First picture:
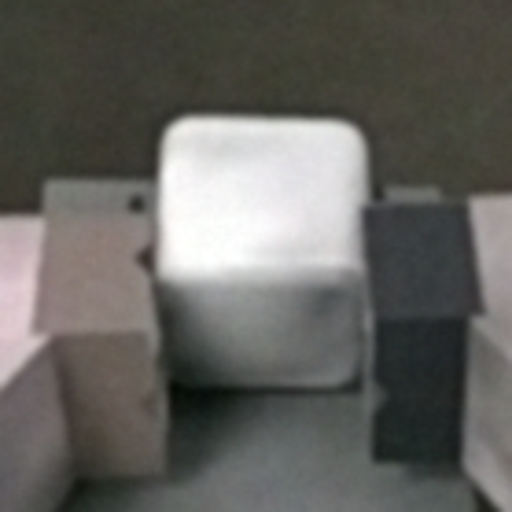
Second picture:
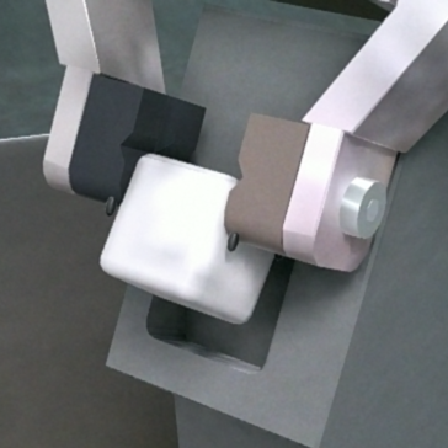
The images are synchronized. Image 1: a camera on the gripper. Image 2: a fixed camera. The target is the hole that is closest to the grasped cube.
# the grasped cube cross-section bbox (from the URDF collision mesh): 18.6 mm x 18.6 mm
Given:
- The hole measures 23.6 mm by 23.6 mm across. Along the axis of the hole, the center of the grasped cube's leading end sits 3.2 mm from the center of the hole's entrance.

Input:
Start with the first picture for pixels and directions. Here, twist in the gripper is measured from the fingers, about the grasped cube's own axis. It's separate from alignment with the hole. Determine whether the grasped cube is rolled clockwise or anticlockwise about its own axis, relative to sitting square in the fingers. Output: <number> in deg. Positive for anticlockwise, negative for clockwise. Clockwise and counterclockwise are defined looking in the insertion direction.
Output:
-1
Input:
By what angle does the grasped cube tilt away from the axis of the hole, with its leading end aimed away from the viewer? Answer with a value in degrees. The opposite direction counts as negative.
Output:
+10
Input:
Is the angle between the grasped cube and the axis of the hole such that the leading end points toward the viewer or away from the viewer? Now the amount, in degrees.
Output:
Away, 10 deg
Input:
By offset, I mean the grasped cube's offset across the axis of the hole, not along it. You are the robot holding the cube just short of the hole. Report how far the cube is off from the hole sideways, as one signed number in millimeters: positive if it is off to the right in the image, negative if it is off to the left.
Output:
-2 mm
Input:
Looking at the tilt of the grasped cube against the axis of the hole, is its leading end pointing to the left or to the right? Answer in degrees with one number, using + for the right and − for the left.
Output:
-1
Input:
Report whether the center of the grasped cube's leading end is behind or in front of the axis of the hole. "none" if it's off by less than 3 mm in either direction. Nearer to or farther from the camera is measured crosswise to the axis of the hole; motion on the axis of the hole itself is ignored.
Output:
In front
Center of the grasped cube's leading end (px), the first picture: [258, 313]
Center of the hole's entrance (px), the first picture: [276, 306]
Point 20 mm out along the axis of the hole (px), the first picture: [284, 148]
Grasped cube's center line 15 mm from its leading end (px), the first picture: [263, 214]
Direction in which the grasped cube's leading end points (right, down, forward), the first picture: [-0.05, 0.66, 0.75]
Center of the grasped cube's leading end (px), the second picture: [226, 256]
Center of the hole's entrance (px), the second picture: [220, 282]
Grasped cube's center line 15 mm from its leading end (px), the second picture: [173, 228]
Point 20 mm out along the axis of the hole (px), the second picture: [142, 270]
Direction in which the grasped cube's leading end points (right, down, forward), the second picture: [0.55, 0.21, 0.81]
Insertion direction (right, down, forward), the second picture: [0.61, 0.05, 0.79]
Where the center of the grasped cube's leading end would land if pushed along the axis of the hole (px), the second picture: [238, 258]
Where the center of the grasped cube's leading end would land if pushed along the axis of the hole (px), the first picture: [257, 337]
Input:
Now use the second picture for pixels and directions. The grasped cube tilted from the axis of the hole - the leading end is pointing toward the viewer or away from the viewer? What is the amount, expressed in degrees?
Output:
Away, 1 deg
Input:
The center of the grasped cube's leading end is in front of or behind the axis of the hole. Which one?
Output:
In front
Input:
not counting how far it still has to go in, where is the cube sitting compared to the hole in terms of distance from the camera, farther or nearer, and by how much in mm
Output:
nearer, 2 mm
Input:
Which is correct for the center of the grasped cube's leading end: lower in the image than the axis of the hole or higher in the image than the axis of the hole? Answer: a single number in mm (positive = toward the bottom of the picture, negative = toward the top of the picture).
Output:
-4
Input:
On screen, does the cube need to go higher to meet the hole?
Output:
No
